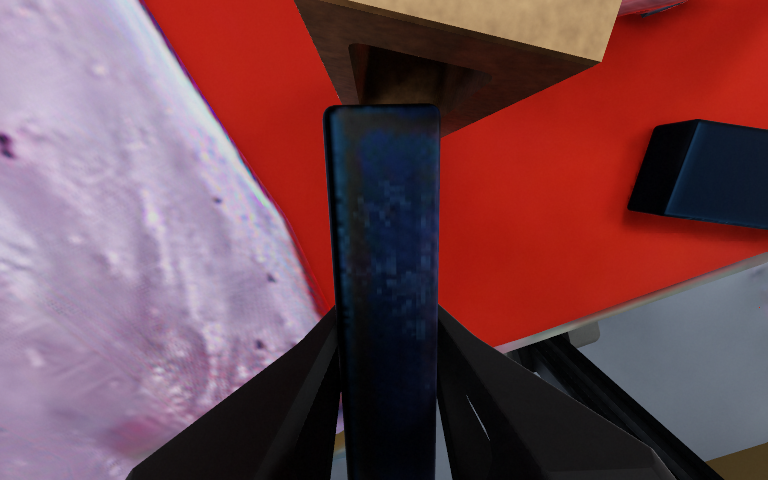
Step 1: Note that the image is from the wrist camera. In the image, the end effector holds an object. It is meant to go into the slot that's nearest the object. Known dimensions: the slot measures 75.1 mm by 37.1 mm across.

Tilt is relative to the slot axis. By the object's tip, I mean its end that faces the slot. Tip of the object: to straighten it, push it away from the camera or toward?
Toward
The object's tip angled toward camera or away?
away
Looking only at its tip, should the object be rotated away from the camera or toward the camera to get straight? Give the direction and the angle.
Toward the camera, 1.6°
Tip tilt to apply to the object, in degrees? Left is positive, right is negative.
-12.2°
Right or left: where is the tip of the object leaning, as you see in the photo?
left
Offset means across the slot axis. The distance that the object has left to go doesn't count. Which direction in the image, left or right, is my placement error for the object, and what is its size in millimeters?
Left, 8.3 mm
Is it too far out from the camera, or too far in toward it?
Too far out from the camera, 5.7 mm.
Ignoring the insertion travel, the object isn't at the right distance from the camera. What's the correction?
Bring it closer to the camera.
